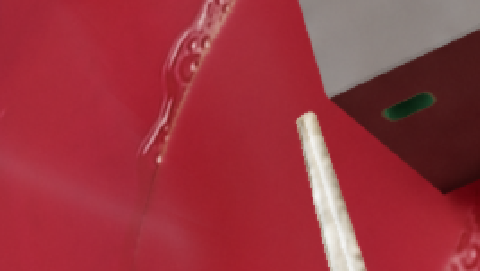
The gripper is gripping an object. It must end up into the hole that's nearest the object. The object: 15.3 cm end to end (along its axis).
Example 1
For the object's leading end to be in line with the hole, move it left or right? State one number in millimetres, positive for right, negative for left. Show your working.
Leading end at [305, 116], hole at [409, 106]
Gap along the axis ≈ 2.8 mm
Pushed straight in, it lands at [301, 100]
Its miss has a component of 101.3 px left
Scale that way ≈ 6.29 px/mm
Offset = 101.3 / 6.29 = 16.1 mm
Final answer: 16.1
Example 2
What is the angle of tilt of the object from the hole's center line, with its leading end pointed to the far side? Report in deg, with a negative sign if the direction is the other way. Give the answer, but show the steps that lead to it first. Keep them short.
If it were straight, the object would be seen about 62° from end-on
It's seen about 54° from end-on
Its rear end leans 62 - 54 = 8° to the near side, so its leading end points to the far side
Final answer: 8
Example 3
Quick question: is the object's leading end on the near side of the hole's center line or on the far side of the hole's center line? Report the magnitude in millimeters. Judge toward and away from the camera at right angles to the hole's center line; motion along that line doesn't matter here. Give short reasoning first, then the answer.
Leading end at [305, 116], hole at [409, 106]
Gap along the axis ≈ 2.8 mm
Pushed straight in, it lands at [301, 100]
Its miss has a component of 37.5 px to the near side
Scale that way ≈ 2.92 px/mm
Offset = 37.5 / 2.92 = 12.8 mm
Final answer: 12.8 mm to the near side
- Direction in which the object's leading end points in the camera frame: [-0.27, -0.78, 0.56]
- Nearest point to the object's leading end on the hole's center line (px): [414, 121]
